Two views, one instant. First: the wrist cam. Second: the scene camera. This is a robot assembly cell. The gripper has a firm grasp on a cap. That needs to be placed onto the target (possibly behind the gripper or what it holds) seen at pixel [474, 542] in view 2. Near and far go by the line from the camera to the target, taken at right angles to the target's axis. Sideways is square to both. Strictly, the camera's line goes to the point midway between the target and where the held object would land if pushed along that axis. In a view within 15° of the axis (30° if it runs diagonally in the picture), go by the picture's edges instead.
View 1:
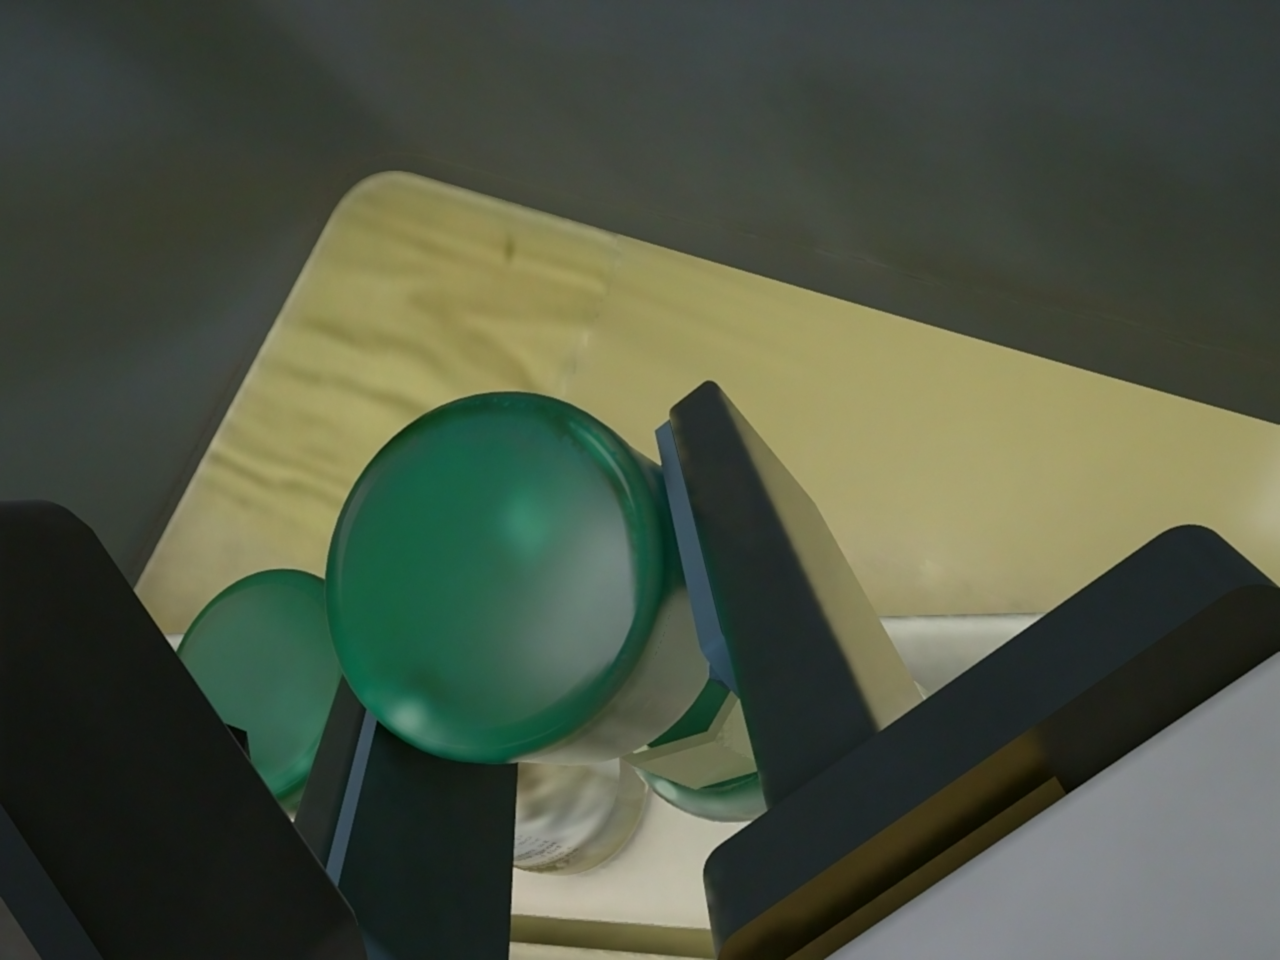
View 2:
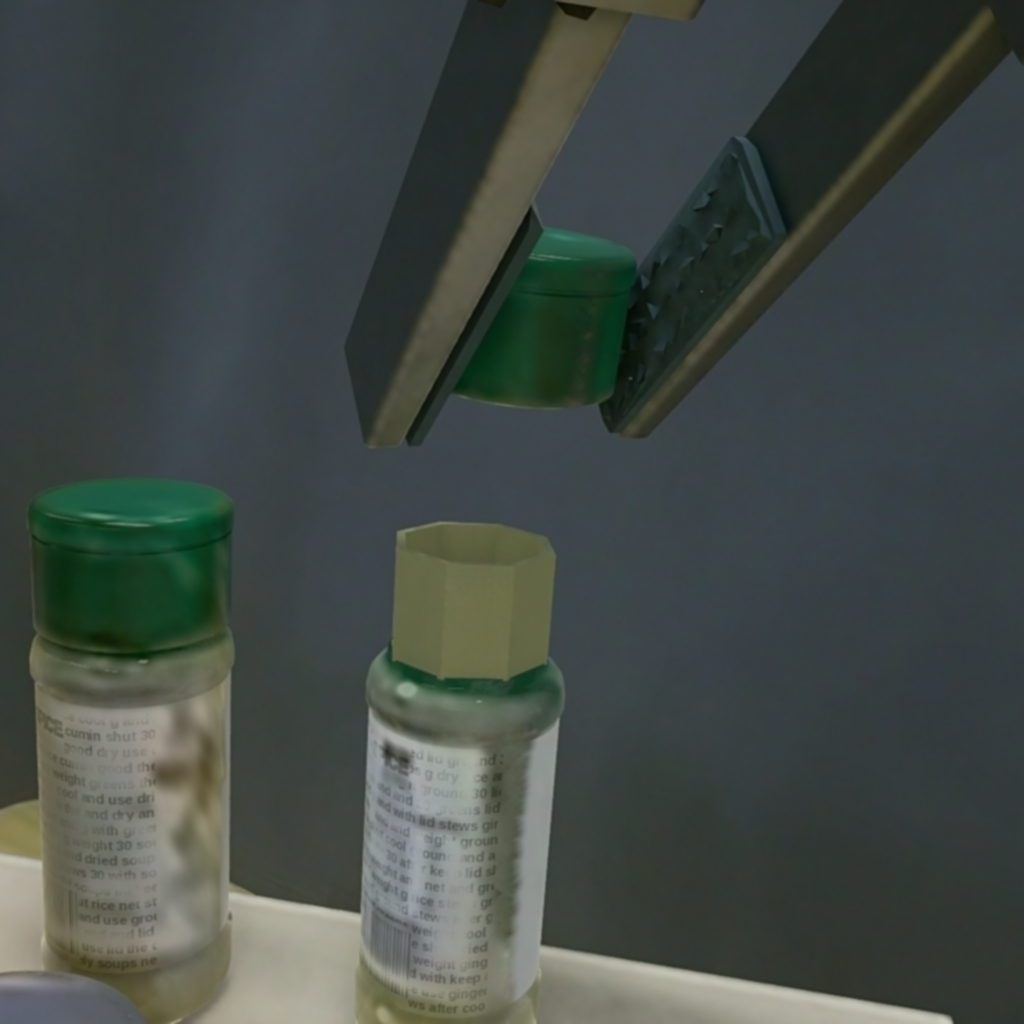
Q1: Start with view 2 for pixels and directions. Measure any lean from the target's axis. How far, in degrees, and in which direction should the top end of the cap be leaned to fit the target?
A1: 4° to the left
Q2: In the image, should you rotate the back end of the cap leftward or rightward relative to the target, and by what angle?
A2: Leftward, 4°
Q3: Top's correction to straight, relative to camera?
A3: 8° away from the camera.
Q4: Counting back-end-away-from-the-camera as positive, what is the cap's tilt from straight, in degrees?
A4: -8 degrees
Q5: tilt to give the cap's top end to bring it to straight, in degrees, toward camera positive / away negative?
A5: -8°
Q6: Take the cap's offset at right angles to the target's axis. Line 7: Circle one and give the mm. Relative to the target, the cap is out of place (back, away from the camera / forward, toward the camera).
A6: Forward, toward the camera, 2 mm
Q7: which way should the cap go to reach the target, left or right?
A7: left
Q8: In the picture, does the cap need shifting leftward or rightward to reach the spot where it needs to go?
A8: It needs shifting leftward.
